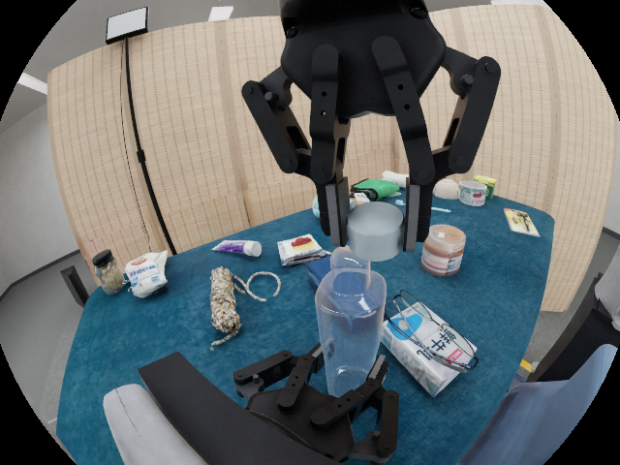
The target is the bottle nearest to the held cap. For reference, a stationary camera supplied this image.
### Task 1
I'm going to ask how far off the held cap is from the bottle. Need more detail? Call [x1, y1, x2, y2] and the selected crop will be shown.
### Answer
[280, 160, 430, 310]
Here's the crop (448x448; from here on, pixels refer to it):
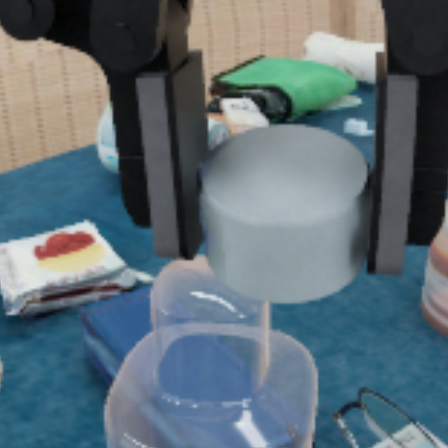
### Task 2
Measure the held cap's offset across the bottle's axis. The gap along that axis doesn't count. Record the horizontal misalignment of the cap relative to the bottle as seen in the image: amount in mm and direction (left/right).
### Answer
15.9 mm right
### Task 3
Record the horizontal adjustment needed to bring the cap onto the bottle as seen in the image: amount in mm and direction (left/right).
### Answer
15.9 mm left
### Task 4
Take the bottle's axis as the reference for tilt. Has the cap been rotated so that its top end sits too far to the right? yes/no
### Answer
no
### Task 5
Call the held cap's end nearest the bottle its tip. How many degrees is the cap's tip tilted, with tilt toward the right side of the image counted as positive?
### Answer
2°
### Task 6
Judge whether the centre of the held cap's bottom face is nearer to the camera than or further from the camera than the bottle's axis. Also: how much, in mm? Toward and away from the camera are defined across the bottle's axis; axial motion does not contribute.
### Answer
2.3 mm nearer
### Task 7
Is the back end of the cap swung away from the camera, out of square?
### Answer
No
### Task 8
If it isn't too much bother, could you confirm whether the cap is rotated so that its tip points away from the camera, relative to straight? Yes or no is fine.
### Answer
Yes
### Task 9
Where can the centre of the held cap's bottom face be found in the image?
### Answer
(286, 243)
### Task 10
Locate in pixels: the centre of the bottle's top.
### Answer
(210, 284)
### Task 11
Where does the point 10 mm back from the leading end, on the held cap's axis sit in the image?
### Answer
(285, 203)
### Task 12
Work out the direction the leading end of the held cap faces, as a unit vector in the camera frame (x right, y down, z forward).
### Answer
[0.19, 0.79, 0.58]
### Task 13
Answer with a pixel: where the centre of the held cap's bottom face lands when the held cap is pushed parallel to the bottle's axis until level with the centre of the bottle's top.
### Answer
(285, 289)
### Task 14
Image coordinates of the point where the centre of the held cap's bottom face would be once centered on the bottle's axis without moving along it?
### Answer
(208, 239)
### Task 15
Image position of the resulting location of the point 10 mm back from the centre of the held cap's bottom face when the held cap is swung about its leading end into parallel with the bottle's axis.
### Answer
(286, 198)
